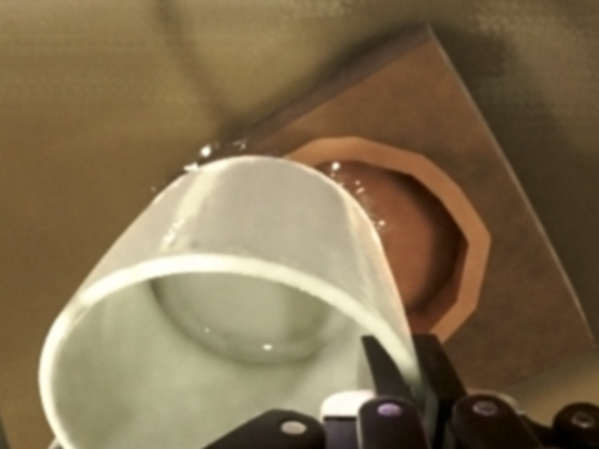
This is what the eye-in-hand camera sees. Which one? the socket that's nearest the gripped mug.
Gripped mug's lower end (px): (261, 261)
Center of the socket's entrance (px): (355, 266)
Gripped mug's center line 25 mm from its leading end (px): (252, 309)
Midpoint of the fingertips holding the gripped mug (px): (393, 375)
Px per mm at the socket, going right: 2.7
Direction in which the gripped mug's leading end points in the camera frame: [0.07, -0.56, 0.83]
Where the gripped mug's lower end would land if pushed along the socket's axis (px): (279, 211)
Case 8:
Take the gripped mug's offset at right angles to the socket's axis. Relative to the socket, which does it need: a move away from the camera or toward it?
away
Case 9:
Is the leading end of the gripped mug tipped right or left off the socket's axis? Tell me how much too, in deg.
4 degrees left
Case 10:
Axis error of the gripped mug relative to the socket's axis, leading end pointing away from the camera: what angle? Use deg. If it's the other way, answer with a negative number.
-2
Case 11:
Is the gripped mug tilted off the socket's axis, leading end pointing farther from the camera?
No
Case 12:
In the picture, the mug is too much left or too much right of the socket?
Too much left
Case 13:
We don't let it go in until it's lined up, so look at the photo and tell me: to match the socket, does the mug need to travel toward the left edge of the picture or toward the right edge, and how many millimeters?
Toward the right edge, 30.7 mm
